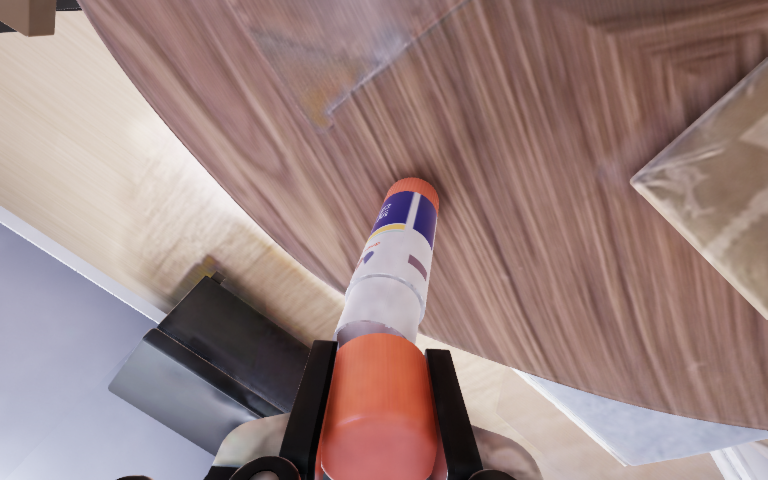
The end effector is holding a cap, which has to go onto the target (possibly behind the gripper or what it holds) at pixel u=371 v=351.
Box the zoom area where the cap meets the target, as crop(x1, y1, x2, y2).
crop(290, 240, 530, 480)
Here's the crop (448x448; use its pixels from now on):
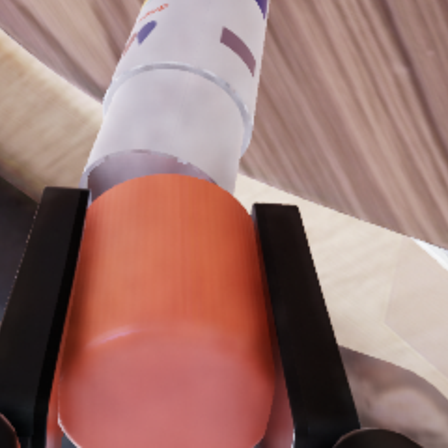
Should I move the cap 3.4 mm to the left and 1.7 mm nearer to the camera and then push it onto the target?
Not yet. Tilt the cap's rear end 9.7° to the left and 9.0° further from the camera, pivoting on its leading end. Then make that move, and guide it straight on.
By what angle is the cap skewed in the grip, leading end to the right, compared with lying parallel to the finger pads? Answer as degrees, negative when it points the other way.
-1.1
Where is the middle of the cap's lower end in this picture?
[166, 244]
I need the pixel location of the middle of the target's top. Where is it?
[152, 207]
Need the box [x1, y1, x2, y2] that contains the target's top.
[77, 149, 229, 259]
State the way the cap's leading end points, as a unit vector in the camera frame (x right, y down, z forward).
[-0.01, -0.42, 0.91]
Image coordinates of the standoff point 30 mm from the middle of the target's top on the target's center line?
[99, 405]
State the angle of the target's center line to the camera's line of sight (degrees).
50.0
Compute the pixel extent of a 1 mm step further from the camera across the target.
4.4
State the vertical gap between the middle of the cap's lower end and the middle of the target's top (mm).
4.7
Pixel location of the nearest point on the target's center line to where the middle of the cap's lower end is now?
[146, 231]
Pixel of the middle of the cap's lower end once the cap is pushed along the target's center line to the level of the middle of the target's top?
[172, 220]
